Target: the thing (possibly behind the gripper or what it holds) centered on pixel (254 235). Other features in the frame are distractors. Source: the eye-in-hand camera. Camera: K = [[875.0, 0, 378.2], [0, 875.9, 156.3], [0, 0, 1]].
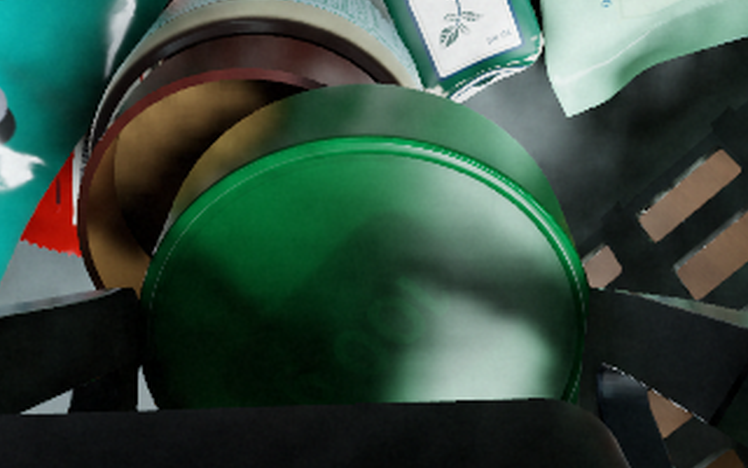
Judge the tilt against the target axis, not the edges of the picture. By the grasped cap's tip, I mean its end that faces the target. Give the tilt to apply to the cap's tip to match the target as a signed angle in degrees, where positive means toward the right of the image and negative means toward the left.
-2°
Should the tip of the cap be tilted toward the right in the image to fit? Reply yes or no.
no
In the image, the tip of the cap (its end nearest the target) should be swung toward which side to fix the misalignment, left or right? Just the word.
left
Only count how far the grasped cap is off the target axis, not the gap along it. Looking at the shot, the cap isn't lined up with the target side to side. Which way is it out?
Right
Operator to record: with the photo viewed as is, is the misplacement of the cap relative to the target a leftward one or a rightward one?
Rightward
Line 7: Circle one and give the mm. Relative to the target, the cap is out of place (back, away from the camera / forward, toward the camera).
Back, away from the camera, 3 mm
